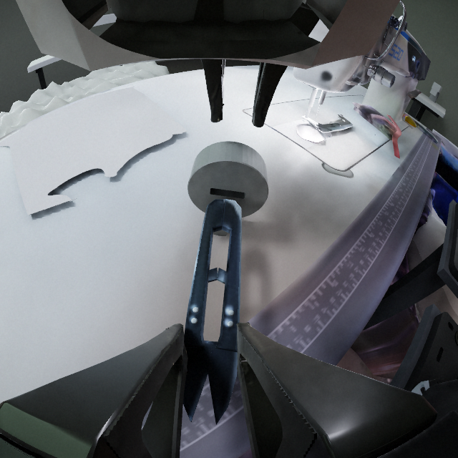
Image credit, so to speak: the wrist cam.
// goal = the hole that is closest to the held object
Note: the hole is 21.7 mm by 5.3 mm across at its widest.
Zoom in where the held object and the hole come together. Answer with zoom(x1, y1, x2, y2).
zoom(140, 170, 290, 320)
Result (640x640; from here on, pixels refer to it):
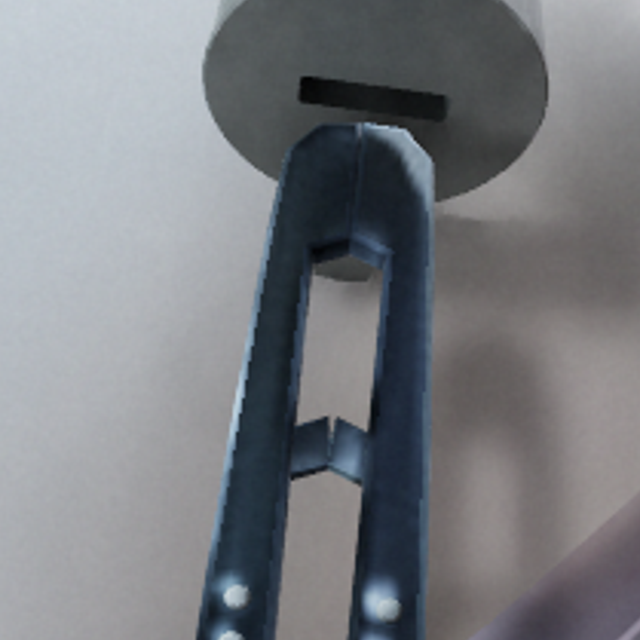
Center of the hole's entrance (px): [373, 99]
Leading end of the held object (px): [362, 131]
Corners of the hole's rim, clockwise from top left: [299, 75], [452, 96], [445, 122], [296, 102]
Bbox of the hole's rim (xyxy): [296, 75, 452, 122]
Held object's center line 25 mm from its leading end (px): [347, 274]
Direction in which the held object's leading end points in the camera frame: [0.06, -0.79, 0.61]
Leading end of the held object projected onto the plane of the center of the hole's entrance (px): [363, 112]
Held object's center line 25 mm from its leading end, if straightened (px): [348, 275]

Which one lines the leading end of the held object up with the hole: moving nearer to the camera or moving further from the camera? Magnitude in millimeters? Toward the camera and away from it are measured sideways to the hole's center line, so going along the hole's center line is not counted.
2.9 mm nearer

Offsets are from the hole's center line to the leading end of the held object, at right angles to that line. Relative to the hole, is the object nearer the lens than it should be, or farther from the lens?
Farther

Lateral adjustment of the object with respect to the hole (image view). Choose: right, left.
Right

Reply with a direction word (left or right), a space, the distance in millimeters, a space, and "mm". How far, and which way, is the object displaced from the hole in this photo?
left 1.3 mm

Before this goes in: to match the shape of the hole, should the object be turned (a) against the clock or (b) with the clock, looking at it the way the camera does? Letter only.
b

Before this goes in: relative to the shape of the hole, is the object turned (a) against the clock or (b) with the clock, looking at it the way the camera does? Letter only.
a
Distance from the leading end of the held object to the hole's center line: 3.2 mm
